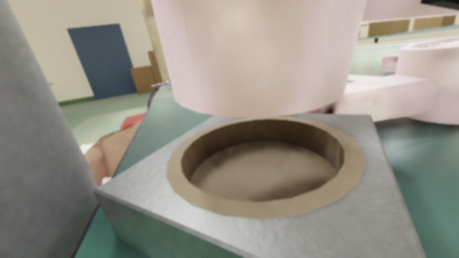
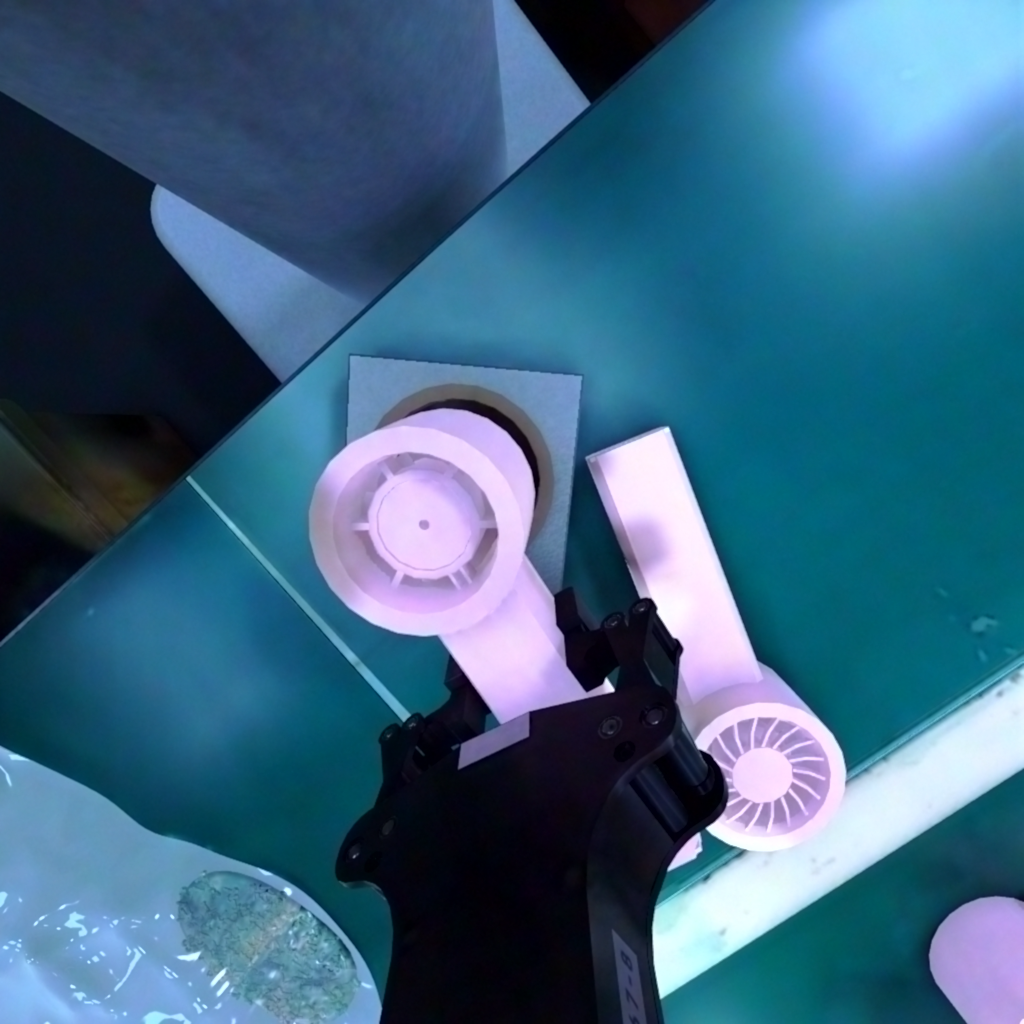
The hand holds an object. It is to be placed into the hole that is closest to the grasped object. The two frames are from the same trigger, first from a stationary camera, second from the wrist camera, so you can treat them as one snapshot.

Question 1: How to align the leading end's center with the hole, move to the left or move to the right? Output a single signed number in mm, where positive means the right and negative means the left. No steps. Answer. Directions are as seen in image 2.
-0.6
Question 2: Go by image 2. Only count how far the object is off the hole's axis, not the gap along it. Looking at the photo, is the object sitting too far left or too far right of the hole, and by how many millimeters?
Too far right, 0.6 mm
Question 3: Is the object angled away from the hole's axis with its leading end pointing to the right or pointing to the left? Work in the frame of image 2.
right
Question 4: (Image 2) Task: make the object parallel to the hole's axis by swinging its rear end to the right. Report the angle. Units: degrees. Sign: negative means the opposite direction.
+4.4
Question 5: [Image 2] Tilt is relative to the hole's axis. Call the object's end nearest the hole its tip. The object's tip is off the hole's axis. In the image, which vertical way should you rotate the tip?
Down
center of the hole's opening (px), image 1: (256, 145)
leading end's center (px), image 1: (254, 84)
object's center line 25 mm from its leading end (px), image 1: (253, 6)
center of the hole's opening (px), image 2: (457, 482)
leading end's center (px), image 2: (449, 494)
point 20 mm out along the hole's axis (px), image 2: (450, 489)
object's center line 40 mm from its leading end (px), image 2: (421, 527)
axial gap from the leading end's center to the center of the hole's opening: 26.2 mm
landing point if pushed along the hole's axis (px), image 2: (458, 485)
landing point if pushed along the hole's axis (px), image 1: (259, 145)
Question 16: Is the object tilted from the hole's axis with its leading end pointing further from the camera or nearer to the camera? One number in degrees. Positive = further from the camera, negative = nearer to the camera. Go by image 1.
+6.0
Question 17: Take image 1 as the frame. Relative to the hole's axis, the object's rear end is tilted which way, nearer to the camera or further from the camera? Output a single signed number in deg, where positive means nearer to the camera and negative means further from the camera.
+6.0
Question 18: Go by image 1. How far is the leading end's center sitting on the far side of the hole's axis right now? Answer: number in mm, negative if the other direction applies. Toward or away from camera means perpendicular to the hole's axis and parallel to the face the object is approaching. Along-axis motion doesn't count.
+0.3
